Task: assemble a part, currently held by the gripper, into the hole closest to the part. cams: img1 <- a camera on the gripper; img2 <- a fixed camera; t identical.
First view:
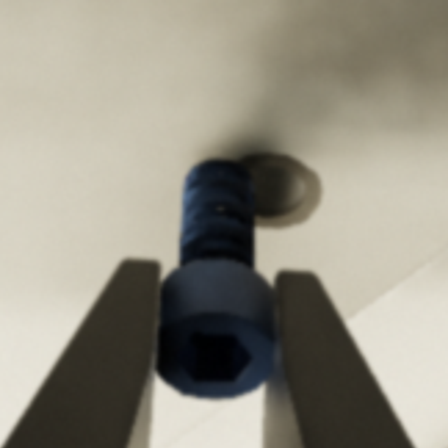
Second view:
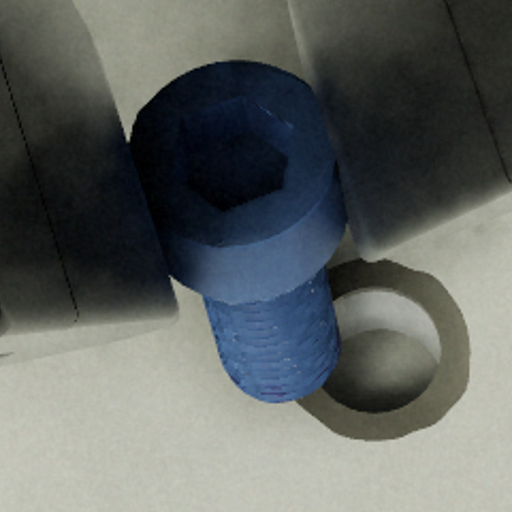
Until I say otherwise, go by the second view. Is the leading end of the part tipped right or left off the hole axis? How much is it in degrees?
right, 1°

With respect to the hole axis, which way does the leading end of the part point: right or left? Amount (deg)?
right, 1°

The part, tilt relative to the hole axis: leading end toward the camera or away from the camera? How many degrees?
toward, 8°

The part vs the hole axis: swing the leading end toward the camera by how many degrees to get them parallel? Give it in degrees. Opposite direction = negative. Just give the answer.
-8

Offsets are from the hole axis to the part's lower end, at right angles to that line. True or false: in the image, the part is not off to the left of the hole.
False

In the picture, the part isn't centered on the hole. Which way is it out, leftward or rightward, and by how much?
Leftward, 6.2 mm

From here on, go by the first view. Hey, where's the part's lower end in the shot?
[218, 183]

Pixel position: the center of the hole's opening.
[268, 192]

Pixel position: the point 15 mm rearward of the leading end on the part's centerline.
[216, 269]

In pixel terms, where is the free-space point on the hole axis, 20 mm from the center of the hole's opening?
[268, 327]

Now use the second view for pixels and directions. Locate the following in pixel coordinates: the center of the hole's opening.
[375, 349]

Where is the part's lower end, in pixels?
[280, 346]

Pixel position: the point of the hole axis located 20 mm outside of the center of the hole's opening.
[363, 258]

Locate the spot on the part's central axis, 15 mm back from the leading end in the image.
[255, 248]

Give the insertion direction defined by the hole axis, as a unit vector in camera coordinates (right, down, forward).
[0.03, 0.26, 0.96]

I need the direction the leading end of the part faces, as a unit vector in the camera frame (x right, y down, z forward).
[0.07, 0.39, 0.92]

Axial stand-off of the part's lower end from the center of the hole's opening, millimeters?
1.0 mm

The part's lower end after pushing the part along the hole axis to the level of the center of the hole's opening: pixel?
[281, 350]

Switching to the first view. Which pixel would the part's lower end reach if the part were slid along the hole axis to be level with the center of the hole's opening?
[218, 177]
